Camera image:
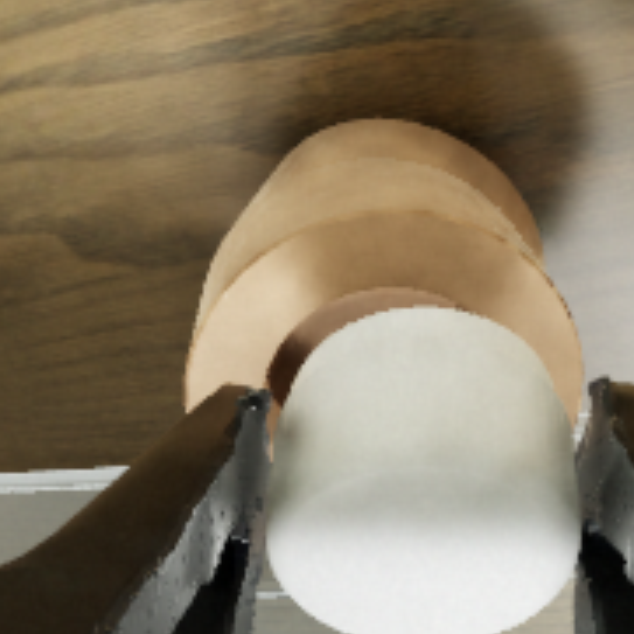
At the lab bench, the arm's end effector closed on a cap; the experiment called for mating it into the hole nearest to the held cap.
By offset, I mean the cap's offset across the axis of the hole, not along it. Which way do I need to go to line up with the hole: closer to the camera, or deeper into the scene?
Deeper into the scene.
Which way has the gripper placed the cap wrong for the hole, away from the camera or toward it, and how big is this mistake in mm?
Toward the camera, 6.4 mm.
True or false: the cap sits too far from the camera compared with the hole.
False
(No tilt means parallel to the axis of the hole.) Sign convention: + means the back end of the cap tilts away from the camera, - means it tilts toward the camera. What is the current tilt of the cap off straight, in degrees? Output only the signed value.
+10
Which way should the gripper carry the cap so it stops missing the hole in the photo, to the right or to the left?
It should carry it to the left.
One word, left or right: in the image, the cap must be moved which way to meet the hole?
left
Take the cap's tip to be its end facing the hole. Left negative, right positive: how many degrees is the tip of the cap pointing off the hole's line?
9°
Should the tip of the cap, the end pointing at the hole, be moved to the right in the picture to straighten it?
No
